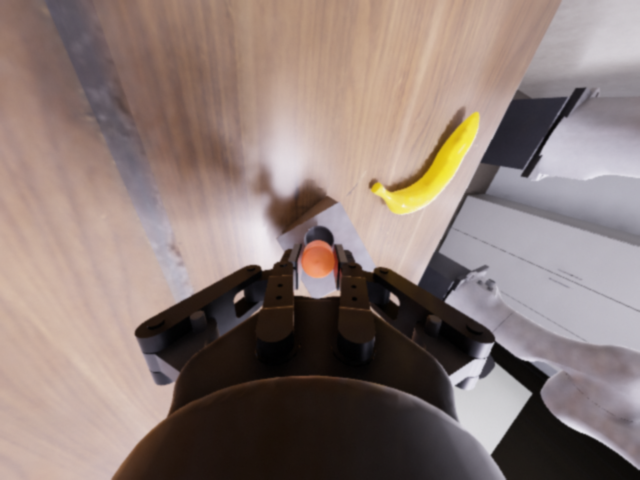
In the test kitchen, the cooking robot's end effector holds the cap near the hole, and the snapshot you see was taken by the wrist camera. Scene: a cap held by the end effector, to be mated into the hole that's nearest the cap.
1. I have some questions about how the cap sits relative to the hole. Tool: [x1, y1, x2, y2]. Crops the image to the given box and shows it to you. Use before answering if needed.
[250, 200, 350, 300]
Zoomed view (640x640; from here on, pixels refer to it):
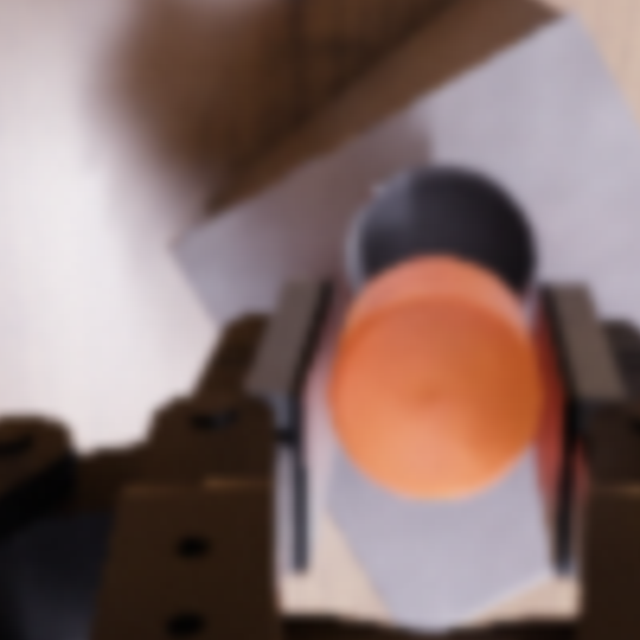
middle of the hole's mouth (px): [441, 260]
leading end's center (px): [436, 351]
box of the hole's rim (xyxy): [346, 164, 536, 353]
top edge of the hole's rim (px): [440, 164]
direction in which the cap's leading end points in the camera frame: [0.00, -0.16, 0.99]
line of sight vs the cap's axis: 14 deg

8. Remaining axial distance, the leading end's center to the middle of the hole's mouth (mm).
Can't tell exactly when looking along the axis: probably 0 to 18 mm. A look from the side would settle it.
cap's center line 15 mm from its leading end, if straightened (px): [429, 378]
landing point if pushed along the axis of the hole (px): [440, 338]

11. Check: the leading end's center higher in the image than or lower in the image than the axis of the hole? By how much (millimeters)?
11.8 mm lower

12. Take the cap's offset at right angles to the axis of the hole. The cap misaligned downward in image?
Yes

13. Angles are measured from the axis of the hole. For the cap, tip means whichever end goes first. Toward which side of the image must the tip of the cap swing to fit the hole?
Right
